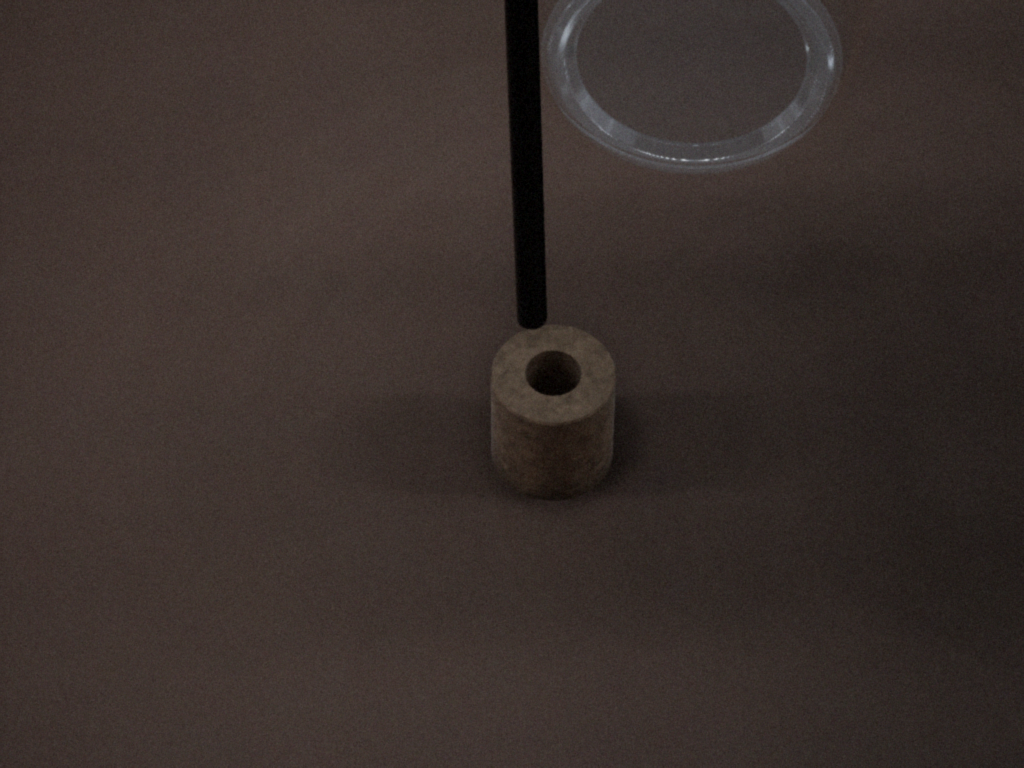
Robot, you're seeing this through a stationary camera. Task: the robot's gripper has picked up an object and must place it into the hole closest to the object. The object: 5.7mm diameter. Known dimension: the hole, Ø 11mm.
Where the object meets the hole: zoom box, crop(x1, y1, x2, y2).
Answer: crop(440, 260, 650, 470)
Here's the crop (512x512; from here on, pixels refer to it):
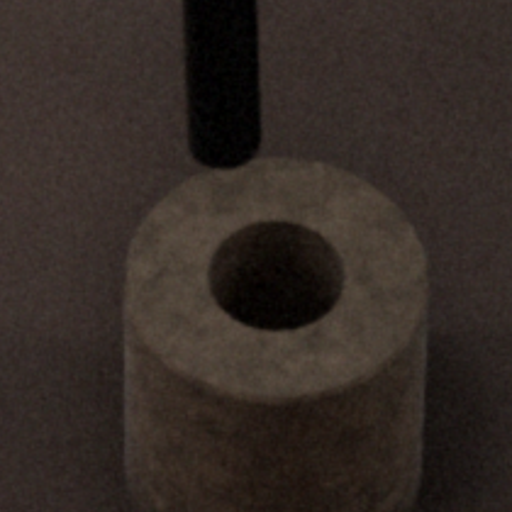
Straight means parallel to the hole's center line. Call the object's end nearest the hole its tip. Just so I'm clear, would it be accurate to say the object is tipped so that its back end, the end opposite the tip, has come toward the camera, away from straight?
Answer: No
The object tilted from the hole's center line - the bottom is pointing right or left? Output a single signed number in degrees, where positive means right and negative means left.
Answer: 2
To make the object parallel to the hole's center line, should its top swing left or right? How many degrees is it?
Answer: Right, 2 degrees
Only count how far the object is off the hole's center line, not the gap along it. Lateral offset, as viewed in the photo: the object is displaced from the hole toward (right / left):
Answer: Left
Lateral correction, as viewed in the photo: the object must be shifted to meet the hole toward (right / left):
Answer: Right
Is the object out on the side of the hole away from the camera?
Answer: Yes
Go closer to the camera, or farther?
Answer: Closer.
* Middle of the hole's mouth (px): [276, 275]
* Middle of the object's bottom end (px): [224, 141]
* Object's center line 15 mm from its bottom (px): [220, 18]
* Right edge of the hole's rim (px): [345, 276]
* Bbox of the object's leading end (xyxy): [187, 112, 261, 169]
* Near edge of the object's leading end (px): [223, 169]
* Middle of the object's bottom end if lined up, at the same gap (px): [278, 159]
